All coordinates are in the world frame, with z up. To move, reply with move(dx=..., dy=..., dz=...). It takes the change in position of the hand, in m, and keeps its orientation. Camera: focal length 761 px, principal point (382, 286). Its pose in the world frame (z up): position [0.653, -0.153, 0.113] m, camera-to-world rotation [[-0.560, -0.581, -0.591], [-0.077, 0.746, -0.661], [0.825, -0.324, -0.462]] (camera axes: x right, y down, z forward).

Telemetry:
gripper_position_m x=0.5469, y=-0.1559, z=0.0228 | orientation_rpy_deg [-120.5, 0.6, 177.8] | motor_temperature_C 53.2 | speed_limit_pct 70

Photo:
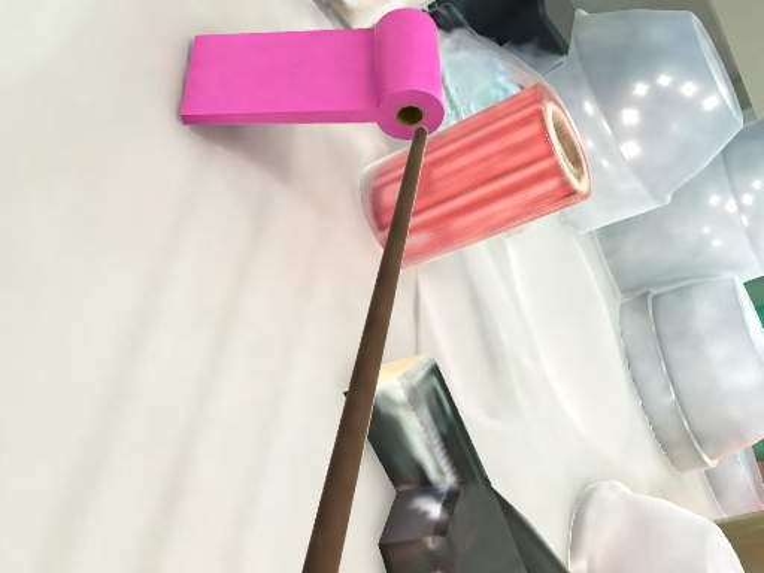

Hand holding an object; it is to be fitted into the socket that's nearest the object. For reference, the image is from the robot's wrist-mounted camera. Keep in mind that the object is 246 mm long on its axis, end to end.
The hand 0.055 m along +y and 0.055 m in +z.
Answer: move(dx=0.0000, dy=0.0550, dz=0.0550)
